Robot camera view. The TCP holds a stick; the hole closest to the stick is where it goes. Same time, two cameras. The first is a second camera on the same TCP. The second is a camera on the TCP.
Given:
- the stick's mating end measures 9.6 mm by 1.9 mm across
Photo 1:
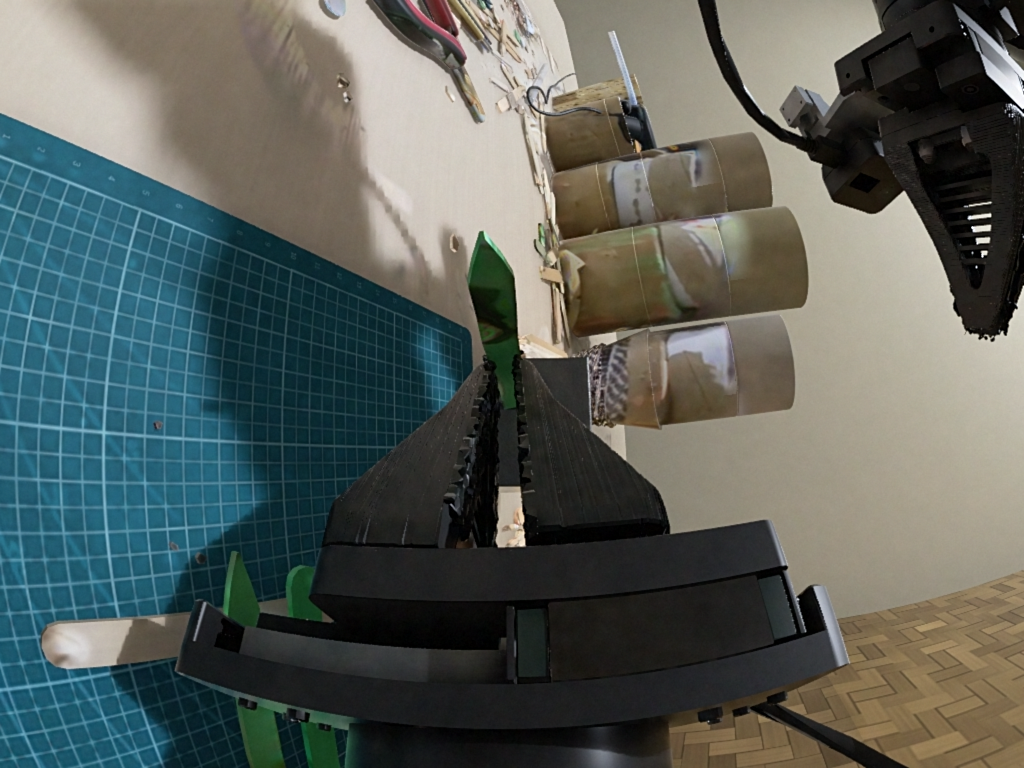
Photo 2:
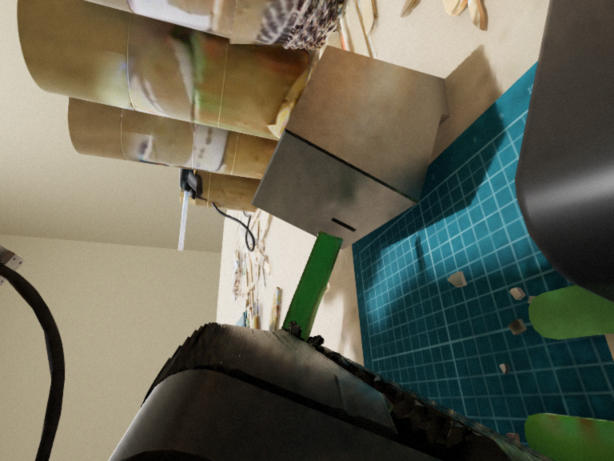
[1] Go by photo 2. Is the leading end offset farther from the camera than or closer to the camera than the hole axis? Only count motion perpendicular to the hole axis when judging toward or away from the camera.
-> Closer
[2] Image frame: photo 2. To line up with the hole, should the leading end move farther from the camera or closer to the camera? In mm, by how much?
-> Farther, 2.2 mm
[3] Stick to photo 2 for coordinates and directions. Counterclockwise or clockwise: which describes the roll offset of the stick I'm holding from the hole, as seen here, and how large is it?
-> Counterclockwise, 11°.
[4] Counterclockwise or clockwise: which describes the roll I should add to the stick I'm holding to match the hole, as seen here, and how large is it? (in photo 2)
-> Clockwise, 11°.
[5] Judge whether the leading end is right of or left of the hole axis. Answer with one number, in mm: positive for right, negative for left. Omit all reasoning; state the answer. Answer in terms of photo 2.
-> -3.1
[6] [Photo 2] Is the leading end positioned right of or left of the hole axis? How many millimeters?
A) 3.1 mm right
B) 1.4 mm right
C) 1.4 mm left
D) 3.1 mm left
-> D
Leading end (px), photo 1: (515, 405)
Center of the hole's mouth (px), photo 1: (507, 406)
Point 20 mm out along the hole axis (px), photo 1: (503, 393)
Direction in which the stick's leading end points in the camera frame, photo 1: [0.06, 0.30, 0.95]
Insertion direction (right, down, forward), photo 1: [0.05, 0.29, 0.96]
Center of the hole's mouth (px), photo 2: (343, 224)
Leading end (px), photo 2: (331, 234)
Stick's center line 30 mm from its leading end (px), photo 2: (302, 311)
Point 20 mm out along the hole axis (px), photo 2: (327, 271)
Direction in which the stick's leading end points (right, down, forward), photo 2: [0.35, -0.85, 0.40]
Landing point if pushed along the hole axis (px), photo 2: (337, 219)
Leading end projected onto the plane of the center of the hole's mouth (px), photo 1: (515, 409)
